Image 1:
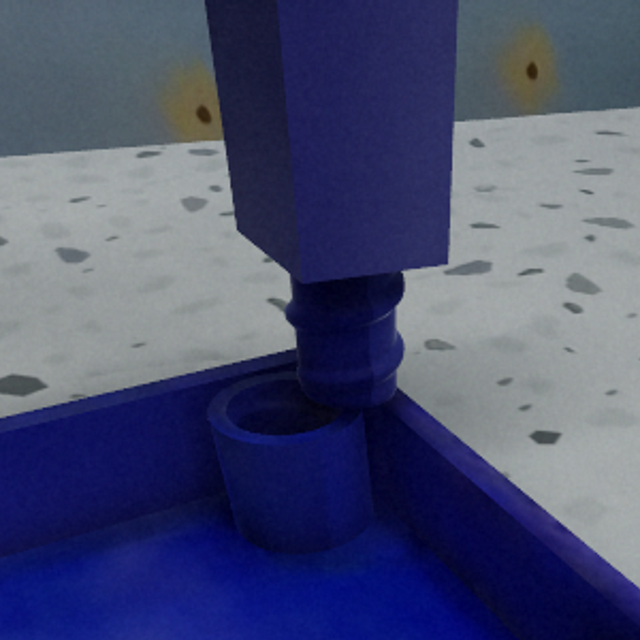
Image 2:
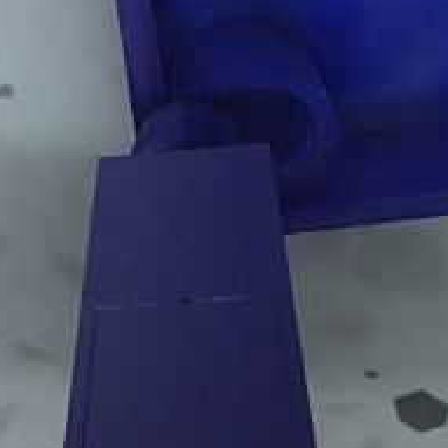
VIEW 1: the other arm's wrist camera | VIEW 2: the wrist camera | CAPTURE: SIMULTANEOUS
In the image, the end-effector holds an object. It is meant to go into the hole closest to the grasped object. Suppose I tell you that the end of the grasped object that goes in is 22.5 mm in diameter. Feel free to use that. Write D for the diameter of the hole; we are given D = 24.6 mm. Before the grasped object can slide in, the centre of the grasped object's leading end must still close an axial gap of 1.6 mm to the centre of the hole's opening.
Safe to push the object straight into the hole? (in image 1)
Not yet. Tilt the object's rear end 3.5° left, pivoting on its leading end. Shift the object 13.9 mm left and 2.5 mm toward the camera. Then slide it straight in.
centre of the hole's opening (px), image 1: (285, 406)
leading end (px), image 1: (348, 388)
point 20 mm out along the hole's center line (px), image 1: (266, 300)
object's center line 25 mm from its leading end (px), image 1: (341, 250)
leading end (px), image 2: (190, 140)
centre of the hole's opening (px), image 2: (258, 139)
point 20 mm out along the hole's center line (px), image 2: (273, 199)
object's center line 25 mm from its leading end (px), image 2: (192, 218)
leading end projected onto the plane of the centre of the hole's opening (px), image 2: (189, 136)
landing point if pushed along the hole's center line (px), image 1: (349, 395)
